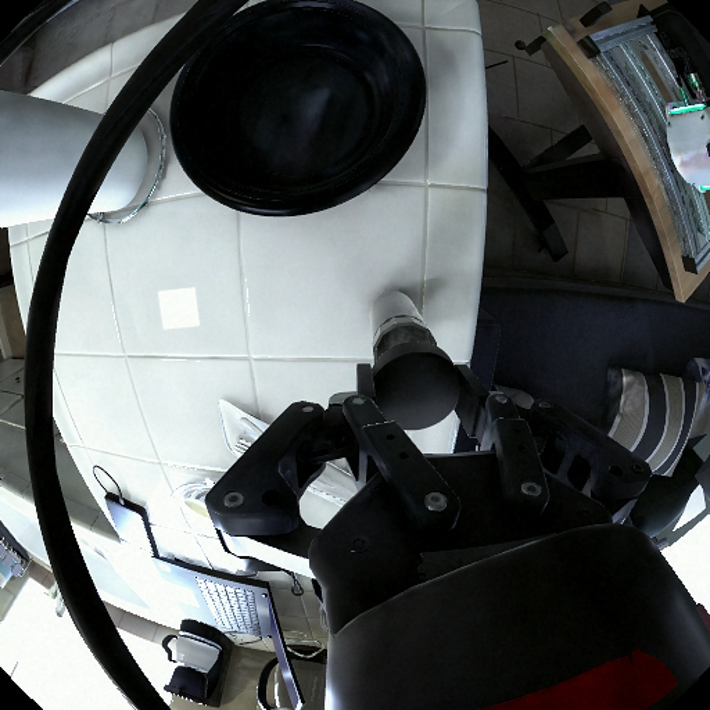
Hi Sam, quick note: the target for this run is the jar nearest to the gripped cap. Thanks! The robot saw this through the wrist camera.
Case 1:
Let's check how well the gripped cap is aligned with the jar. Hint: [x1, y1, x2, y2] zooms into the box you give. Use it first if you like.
[300, 300, 460, 460]
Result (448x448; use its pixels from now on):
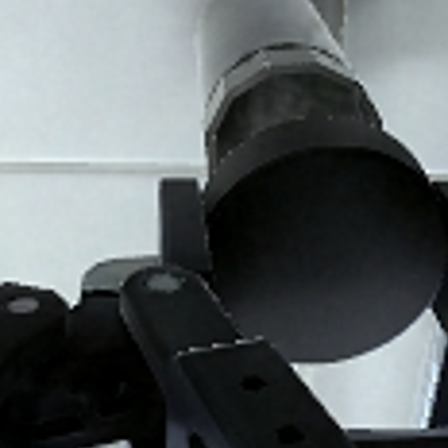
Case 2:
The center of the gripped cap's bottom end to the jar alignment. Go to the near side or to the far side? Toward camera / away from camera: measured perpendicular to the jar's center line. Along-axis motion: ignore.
Near side
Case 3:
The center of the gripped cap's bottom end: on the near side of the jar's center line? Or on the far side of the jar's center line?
Far side
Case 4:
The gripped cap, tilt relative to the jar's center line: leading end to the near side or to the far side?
Near side
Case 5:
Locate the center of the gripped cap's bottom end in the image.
[314, 227]
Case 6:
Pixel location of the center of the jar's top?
[295, 149]
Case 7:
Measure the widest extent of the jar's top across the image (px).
181 px
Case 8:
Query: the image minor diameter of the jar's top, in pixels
165 px
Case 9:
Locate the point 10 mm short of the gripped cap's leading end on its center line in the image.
[323, 257]
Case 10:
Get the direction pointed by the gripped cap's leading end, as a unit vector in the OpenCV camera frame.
[0.00, -0.46, 0.89]
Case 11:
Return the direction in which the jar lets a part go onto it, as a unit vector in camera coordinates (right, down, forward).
[0.02, -0.39, 0.92]
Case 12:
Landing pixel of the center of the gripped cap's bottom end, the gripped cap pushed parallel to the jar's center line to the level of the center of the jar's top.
[293, 156]
